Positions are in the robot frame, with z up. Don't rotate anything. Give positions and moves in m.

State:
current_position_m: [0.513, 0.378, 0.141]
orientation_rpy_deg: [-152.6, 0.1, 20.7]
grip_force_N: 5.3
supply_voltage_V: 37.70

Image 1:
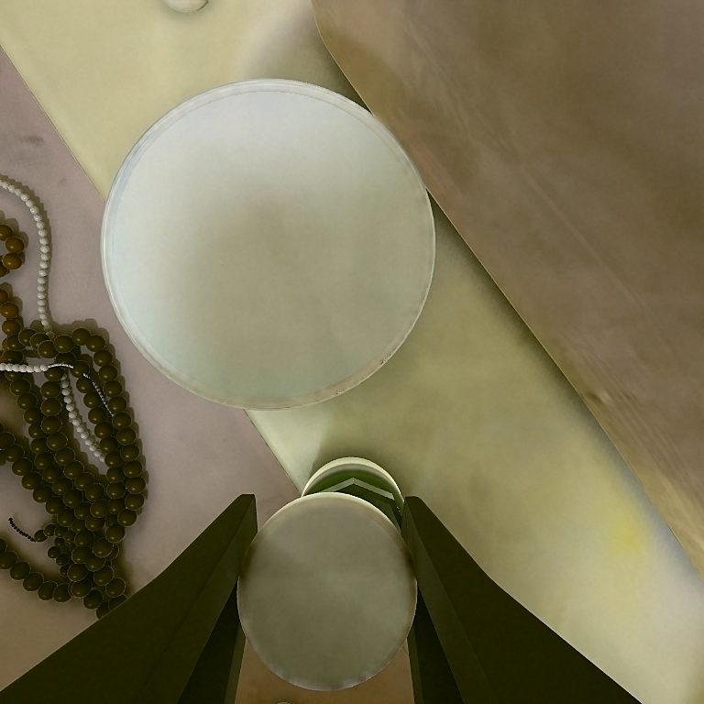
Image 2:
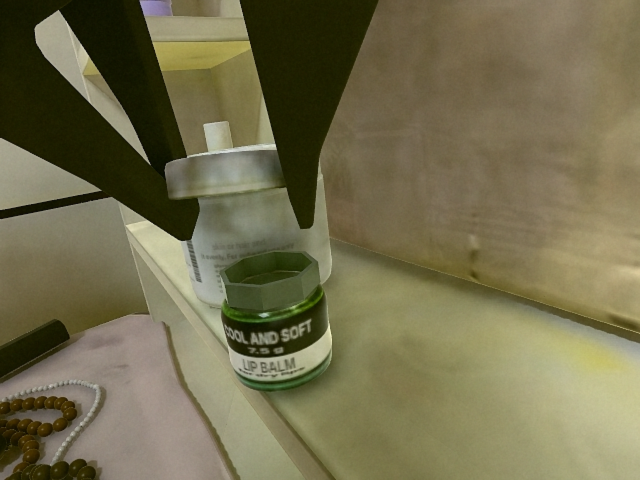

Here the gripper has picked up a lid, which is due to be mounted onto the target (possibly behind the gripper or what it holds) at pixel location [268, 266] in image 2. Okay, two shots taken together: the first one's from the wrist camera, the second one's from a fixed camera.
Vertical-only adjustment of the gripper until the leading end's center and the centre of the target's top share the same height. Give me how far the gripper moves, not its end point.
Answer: [0.000, 0.000, -0.021]
